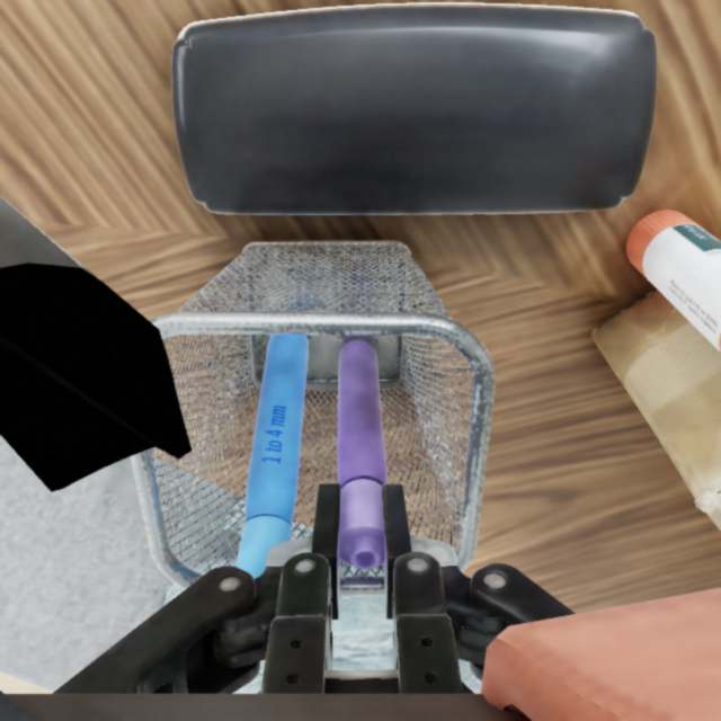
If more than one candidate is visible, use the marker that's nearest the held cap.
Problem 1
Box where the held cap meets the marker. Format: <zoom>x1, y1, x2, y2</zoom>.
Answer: <zoom>300, 440, 450, 590</zoom>
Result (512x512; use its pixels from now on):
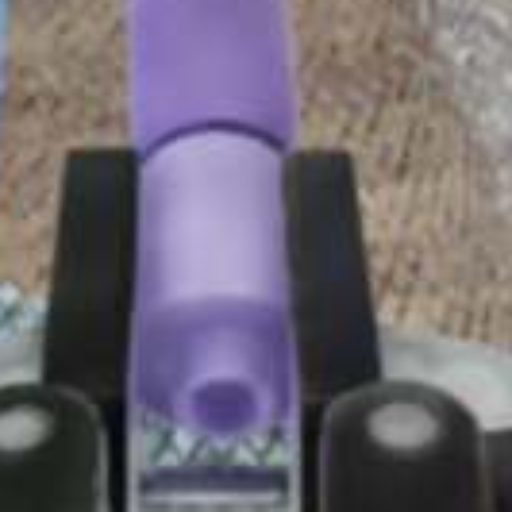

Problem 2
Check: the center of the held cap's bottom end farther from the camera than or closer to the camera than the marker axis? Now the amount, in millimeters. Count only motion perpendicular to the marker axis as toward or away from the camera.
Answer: closer, 1 mm

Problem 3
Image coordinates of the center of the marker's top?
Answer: (218, 183)

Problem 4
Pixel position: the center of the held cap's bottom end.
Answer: (215, 192)

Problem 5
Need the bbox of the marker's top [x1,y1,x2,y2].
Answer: [135, 118, 302, 245]

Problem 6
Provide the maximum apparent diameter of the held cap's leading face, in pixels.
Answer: 170 px

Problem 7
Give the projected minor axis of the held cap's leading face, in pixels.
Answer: 127 px

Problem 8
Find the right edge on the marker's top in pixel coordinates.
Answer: (302, 182)

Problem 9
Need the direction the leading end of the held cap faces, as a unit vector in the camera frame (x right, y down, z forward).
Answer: [-0.02, -0.51, 0.86]

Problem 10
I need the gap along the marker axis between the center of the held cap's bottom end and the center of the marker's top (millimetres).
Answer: 2 mm

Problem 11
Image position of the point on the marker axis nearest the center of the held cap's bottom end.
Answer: (218, 198)

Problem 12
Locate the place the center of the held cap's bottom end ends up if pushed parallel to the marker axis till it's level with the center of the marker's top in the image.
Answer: (215, 178)
